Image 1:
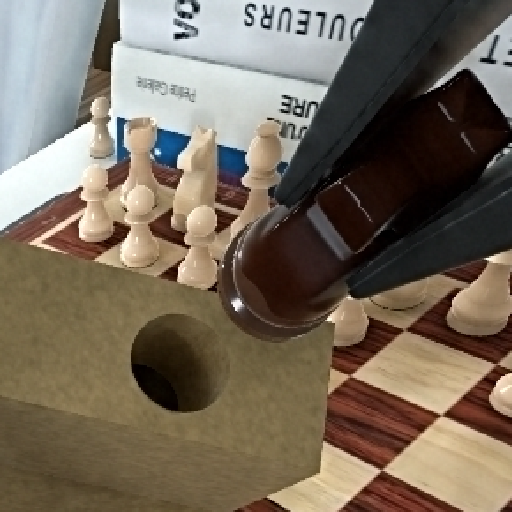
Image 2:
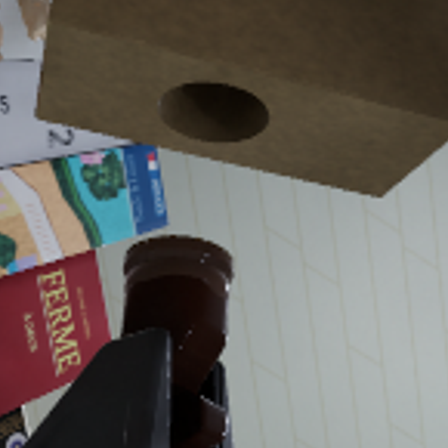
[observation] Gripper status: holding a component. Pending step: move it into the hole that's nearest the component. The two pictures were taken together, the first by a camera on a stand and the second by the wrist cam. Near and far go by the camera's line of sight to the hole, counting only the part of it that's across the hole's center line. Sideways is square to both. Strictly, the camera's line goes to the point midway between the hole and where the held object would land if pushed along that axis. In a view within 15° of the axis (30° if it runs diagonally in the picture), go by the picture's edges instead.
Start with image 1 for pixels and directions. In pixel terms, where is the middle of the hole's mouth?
(180, 362)

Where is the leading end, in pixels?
(275, 282)

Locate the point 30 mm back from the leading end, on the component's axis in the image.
(411, 166)

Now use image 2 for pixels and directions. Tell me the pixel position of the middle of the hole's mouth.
(212, 114)

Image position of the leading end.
(178, 262)

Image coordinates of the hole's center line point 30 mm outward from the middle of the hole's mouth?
(190, 272)

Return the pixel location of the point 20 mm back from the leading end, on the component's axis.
(171, 374)

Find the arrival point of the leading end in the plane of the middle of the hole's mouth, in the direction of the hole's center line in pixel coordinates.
(200, 113)

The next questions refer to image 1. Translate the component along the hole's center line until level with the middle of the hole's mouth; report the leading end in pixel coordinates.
(191, 362)

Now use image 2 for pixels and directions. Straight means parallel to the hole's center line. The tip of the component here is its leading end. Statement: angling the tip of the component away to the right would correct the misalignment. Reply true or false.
true

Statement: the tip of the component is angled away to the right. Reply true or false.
false

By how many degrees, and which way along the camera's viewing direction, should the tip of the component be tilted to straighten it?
7° toward the camera

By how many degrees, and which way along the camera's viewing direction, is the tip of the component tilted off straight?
7° away from the camera

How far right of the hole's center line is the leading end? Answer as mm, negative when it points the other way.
-2.2

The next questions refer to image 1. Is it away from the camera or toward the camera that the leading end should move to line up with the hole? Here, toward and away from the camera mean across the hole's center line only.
toward

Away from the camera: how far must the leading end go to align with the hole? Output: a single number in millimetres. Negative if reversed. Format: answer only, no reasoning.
-1.7

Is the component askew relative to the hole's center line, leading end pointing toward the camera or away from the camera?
away
